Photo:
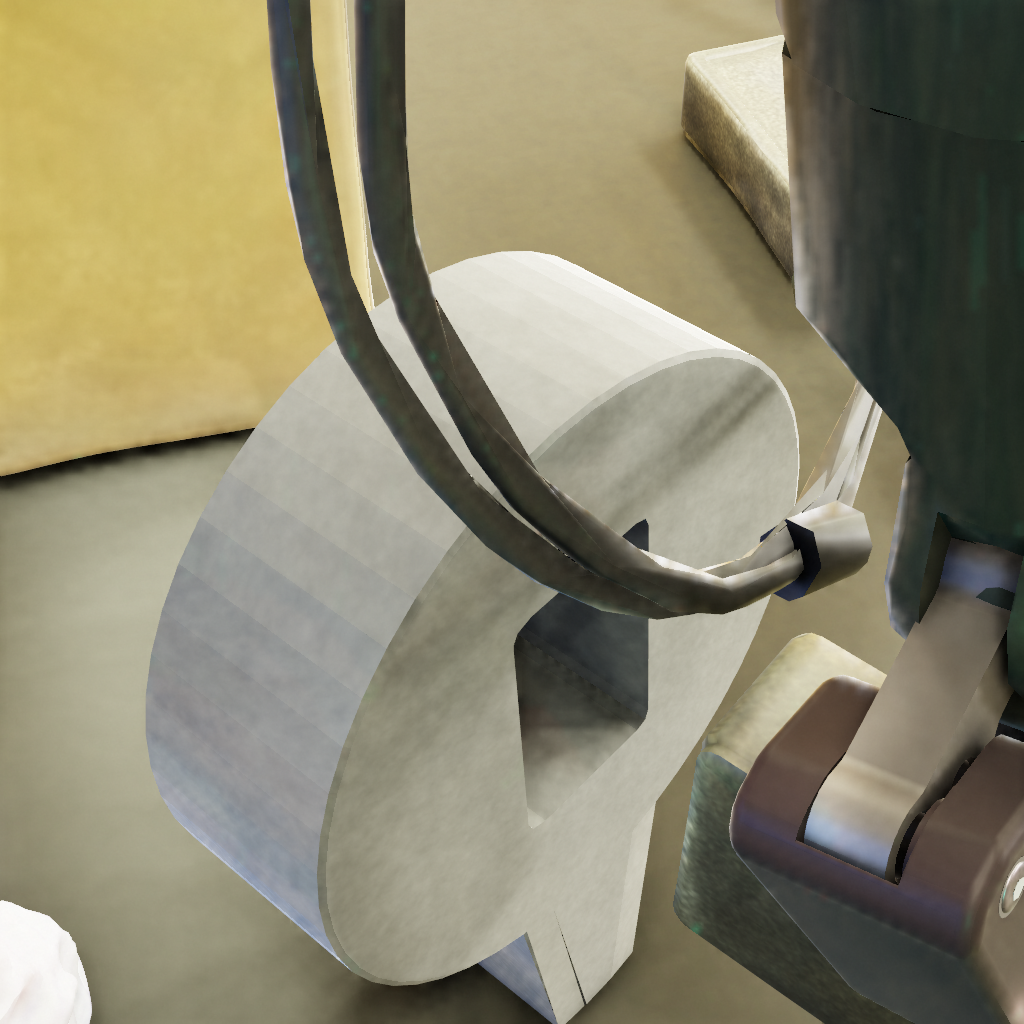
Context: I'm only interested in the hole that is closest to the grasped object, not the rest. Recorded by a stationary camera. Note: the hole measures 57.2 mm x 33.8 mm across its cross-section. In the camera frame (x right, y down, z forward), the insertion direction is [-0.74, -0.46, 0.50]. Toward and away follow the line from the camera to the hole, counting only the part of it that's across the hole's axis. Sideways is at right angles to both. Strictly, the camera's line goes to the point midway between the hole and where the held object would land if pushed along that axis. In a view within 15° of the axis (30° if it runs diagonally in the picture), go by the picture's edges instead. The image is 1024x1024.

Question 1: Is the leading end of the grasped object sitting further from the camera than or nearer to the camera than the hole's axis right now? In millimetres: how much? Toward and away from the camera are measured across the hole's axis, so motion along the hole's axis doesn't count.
3 mm further

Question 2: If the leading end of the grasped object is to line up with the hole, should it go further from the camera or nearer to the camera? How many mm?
3 mm nearer

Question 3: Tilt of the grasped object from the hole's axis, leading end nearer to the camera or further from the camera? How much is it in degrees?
4 degrees nearer

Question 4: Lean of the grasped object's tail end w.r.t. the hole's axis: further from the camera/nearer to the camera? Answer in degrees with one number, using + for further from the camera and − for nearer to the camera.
+4

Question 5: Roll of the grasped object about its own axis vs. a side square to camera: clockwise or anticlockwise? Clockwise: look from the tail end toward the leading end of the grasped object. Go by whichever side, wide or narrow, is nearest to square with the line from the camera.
Clockwise

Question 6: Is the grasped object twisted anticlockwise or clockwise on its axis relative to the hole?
Clockwise

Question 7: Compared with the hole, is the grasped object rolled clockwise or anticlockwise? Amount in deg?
2 degrees clockwise
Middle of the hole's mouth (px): [586, 680]
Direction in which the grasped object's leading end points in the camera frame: [-0.78, -0.45, 0.43]
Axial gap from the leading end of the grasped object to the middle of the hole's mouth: 29 mm
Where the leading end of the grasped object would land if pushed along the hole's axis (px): [593, 685]
